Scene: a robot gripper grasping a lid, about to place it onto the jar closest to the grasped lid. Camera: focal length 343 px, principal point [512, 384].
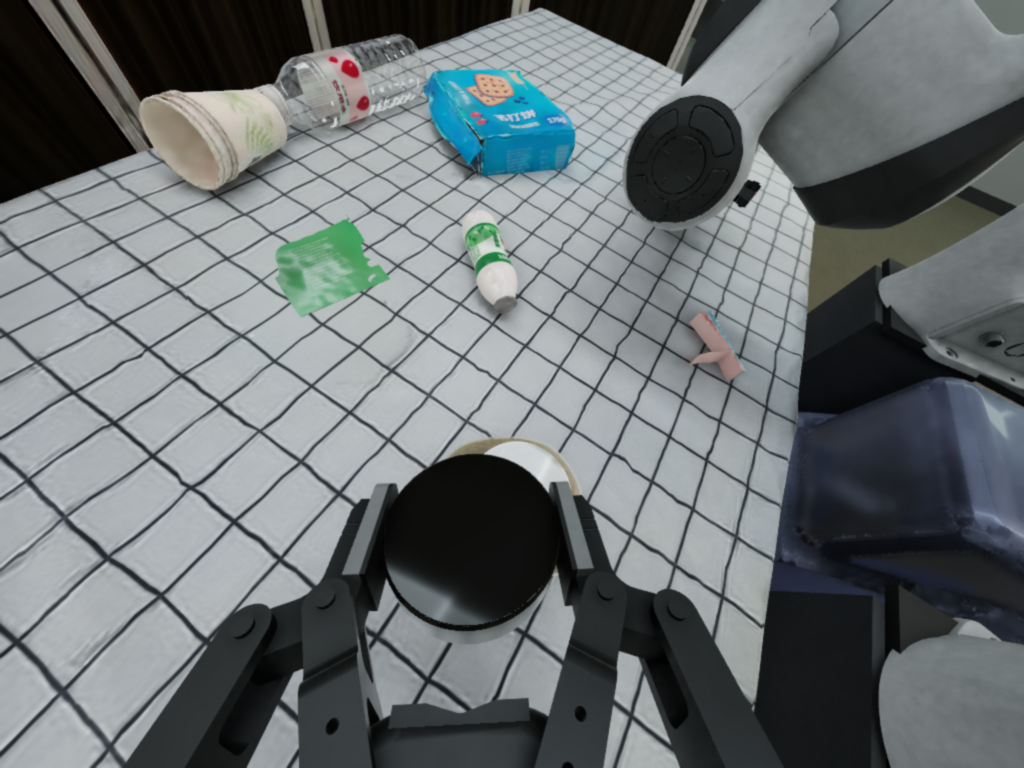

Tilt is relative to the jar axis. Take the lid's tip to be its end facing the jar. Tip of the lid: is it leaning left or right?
Right.

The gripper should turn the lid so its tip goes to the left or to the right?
So the tip goes to the left.

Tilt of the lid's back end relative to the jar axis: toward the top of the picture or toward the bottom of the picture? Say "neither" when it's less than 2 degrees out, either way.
Up

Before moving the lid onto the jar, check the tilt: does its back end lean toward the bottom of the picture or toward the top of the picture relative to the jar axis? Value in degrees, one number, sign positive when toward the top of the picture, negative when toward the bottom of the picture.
19.0

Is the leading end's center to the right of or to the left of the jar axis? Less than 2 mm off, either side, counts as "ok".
Left

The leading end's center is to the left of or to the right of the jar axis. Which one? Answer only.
Left

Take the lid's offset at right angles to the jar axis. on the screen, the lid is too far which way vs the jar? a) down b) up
a
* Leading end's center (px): [473, 545]
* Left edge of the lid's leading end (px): [391, 548]
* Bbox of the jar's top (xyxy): [466, 441, 571, 551]
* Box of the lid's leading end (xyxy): [390, 476, 554, 643]
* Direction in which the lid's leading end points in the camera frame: [-0.05, 0.74, 0.67]
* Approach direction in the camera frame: [-0.17, 0.48, 0.86]
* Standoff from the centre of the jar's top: 19.7 mm
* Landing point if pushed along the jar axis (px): [470, 548]
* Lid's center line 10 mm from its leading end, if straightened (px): [476, 543]
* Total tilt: 20.1 degrees
